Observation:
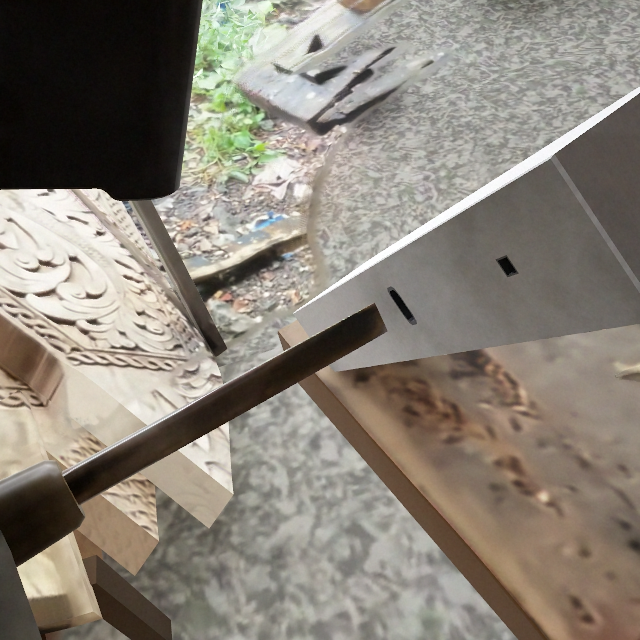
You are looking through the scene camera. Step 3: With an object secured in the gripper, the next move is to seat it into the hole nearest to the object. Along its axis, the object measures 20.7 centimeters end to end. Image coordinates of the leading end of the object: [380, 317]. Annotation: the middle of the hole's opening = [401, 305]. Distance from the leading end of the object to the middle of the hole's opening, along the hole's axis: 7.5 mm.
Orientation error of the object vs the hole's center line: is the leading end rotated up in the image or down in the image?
down

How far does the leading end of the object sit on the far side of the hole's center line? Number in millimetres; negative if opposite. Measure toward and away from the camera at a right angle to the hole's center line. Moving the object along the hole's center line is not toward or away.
-1.2

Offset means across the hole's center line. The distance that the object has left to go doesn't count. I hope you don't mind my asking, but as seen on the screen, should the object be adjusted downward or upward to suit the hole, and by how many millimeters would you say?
Downward, 1.0 mm

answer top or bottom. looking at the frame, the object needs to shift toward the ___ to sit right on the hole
bottom

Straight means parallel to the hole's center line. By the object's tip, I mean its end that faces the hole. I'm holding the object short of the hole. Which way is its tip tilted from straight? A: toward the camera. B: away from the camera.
B

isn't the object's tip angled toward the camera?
no
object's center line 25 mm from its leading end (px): [305, 358]
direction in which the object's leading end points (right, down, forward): [0.83, -0.44, 0.35]
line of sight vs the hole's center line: 68°
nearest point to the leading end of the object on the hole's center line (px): [381, 320]
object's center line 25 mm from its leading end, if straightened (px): [309, 369]
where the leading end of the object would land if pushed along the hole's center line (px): [401, 302]
